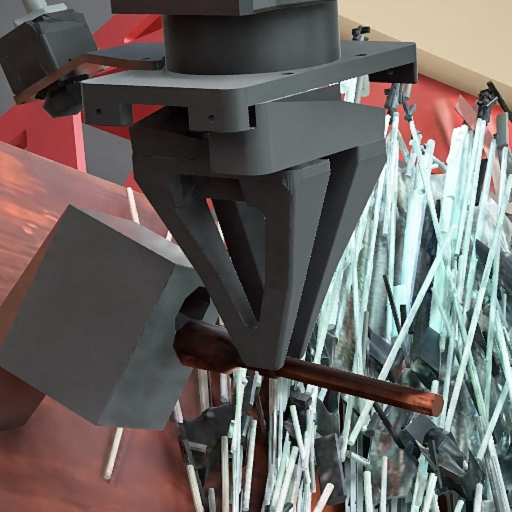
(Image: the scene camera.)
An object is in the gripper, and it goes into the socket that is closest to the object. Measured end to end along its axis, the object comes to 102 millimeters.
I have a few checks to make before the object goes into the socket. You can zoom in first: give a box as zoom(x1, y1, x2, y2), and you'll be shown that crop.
zoom(110, 190, 410, 490)
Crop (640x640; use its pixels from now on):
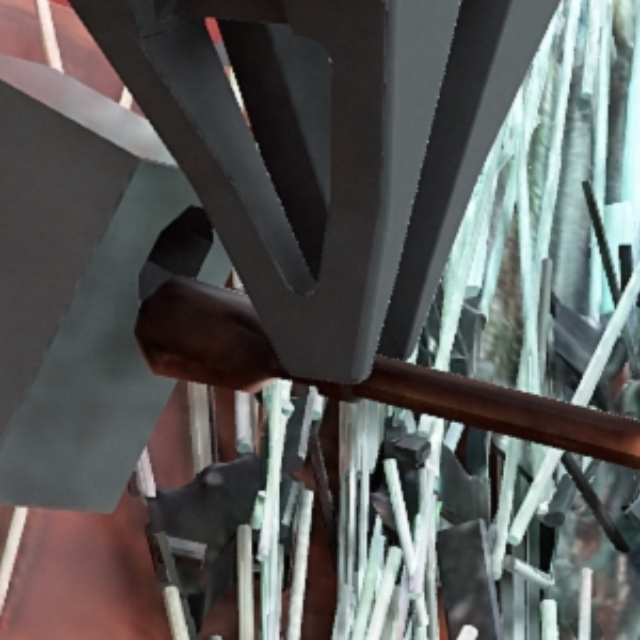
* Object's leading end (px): (157, 321)
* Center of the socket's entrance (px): (176, 259)
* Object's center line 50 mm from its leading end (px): (410, 387)
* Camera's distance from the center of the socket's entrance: 70.0 cm
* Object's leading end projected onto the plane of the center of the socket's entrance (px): (123, 301)
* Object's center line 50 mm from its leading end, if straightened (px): (402, 465)
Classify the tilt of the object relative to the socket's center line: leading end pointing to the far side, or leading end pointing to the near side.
Far side
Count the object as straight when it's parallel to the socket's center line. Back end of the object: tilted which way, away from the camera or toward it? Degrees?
Toward the camera, 10°
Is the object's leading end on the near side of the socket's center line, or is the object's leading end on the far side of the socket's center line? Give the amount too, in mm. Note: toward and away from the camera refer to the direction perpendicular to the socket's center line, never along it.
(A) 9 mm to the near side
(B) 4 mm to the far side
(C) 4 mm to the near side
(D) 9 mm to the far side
A
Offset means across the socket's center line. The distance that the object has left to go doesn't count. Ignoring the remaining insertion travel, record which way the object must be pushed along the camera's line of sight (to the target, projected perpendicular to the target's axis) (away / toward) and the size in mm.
Away, 9 mm
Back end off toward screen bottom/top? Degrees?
Toward screen top, 13°
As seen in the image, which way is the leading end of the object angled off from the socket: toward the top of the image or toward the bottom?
bottom
